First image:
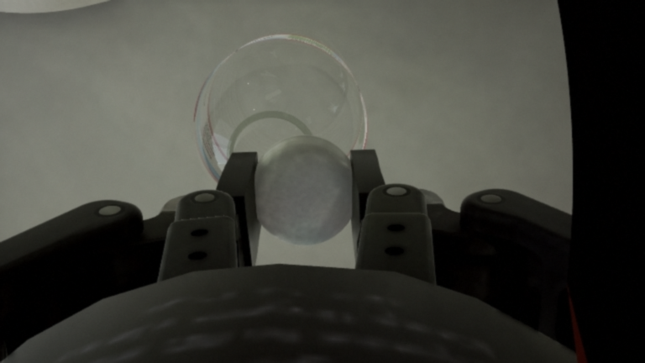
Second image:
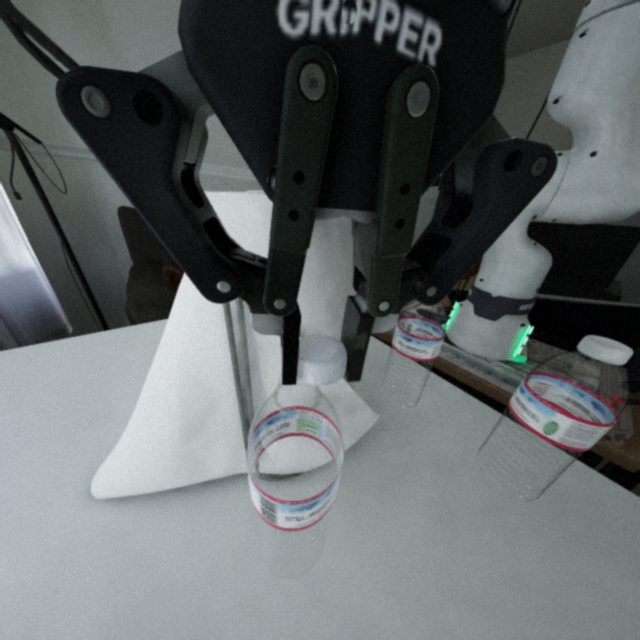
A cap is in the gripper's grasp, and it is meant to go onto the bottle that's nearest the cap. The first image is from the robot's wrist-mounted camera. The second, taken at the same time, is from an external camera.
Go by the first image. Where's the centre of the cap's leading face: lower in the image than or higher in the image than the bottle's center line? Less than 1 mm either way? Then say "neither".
Lower
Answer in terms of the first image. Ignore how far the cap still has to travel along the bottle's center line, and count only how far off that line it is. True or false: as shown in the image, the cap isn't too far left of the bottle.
True
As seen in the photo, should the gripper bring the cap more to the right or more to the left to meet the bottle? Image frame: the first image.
It should bring it more to the left.
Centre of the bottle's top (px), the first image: (270, 164)
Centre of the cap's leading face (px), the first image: (304, 184)
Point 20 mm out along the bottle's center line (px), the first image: (264, 182)
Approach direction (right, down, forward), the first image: [0.00, -0.26, 0.97]
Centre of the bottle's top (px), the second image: (298, 380)
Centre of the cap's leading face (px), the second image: (318, 366)
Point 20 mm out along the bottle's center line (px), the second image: (299, 350)
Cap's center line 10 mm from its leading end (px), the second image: (320, 350)
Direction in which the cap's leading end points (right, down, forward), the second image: [-0.07, 0.88, 0.48]
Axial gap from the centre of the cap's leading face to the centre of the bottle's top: 1.18 cm
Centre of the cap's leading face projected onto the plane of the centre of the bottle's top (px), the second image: (317, 383)
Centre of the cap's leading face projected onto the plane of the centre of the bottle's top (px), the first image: (305, 174)
